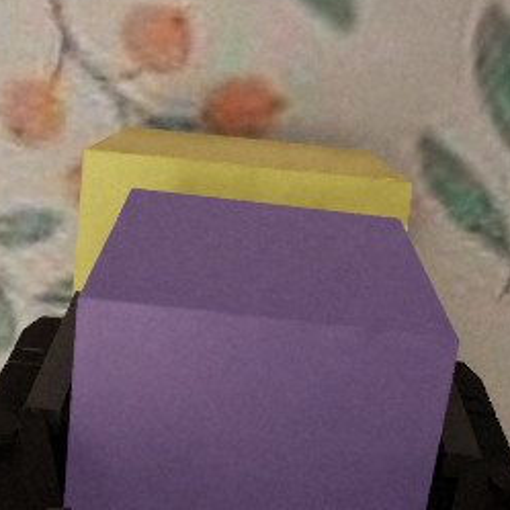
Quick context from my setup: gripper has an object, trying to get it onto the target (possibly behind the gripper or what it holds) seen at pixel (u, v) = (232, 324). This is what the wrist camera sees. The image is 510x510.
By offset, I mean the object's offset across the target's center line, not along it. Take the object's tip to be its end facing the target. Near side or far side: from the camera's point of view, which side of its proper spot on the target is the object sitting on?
Near side
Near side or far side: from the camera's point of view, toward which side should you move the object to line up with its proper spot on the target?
Far side
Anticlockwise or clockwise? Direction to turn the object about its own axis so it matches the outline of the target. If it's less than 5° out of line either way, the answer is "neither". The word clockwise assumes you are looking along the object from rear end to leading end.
neither
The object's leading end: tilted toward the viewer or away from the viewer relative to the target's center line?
Toward
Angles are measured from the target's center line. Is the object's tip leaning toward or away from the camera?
It's leaning toward the camera.
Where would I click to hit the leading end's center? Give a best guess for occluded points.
(250, 326)
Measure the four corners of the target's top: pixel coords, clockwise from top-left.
(82, 147), (414, 180), (374, 493), (57, 462)
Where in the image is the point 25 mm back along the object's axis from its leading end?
(249, 392)
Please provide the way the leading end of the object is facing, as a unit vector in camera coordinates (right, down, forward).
[0.02, -0.28, 0.96]
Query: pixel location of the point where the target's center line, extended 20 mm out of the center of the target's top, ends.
(231, 355)
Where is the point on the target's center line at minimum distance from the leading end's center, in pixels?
(231, 355)
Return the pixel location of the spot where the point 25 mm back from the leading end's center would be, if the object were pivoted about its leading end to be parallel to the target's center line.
(252, 370)
